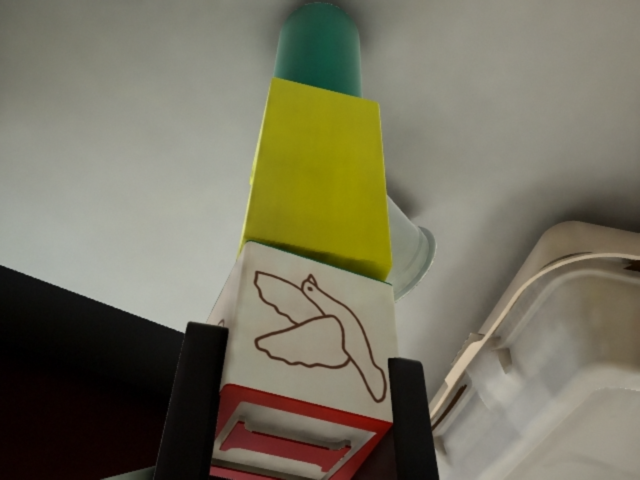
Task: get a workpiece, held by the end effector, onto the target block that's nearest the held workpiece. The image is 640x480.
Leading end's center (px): (293, 308)
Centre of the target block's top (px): (302, 300)
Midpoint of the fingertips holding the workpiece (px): (292, 369)
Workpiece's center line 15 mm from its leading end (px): (289, 372)
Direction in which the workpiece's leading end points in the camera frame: [0.02, -0.70, 0.72]
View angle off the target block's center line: 49.9°
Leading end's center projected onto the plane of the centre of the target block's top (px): (294, 298)
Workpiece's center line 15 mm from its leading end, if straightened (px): (289, 372)
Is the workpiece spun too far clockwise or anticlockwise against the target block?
clockwise
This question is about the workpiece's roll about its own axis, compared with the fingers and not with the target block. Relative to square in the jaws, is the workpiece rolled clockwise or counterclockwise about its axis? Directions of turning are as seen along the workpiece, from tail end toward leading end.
Clockwise
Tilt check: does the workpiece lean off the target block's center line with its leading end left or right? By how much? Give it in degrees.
0.2° left
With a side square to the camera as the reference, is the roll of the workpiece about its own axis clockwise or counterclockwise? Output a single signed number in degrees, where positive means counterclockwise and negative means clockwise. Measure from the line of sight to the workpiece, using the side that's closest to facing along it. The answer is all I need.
-19.6
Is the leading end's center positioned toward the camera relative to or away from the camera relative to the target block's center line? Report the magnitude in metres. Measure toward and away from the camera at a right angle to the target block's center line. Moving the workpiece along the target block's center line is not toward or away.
0.000 m
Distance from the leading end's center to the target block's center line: 0.002 m
